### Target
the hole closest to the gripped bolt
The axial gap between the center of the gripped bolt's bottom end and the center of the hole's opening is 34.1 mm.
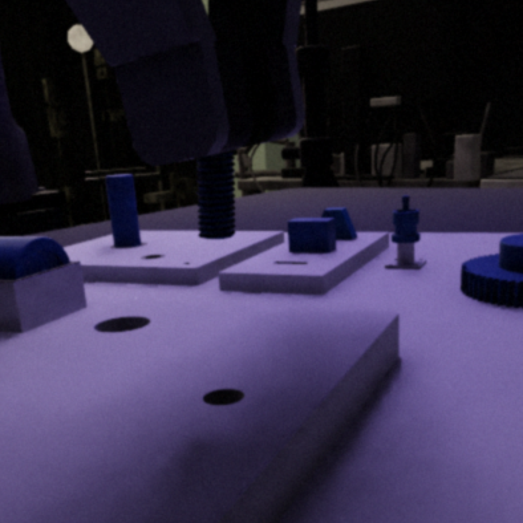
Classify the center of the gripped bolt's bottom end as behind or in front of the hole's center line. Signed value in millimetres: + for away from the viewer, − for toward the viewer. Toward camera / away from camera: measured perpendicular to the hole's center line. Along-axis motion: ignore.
7.2
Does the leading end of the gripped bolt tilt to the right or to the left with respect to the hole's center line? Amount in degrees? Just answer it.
left, 4 degrees
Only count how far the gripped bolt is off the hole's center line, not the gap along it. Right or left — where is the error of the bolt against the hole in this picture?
Right
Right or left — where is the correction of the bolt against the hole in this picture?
Left
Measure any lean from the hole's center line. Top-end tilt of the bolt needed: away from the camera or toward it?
The top end needs tilting 4° away from the camera.
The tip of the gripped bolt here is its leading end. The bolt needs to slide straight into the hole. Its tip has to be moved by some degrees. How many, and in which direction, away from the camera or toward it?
4 degrees, toward the camera.
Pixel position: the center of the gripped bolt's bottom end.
[216, 235]
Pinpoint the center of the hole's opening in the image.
[223, 396]
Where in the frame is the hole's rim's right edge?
[243, 394]
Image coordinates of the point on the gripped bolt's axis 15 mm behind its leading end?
[215, 163]
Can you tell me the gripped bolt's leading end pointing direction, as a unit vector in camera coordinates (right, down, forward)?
[-0.01, 0.93, 0.37]
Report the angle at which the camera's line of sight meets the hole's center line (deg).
68 degrees
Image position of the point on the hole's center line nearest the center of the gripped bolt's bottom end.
[209, 241]
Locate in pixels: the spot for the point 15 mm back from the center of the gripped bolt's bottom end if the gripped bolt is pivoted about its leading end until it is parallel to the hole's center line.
[210, 162]
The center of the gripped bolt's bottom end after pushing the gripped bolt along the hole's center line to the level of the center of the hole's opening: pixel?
[229, 384]
